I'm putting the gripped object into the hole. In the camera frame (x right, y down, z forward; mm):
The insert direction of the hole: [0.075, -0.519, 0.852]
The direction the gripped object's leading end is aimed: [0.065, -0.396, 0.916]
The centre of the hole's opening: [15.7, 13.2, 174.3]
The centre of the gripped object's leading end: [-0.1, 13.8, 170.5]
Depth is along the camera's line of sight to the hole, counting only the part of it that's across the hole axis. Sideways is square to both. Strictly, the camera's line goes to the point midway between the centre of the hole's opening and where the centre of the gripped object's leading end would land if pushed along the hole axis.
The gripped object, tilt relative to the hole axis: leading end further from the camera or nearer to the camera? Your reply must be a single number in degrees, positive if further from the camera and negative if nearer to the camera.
8
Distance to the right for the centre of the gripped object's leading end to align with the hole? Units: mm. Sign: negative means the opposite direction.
15.5
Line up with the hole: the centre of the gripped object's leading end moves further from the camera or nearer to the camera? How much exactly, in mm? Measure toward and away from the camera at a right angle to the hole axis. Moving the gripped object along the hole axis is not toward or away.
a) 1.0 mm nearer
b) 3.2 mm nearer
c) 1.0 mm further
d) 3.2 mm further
c
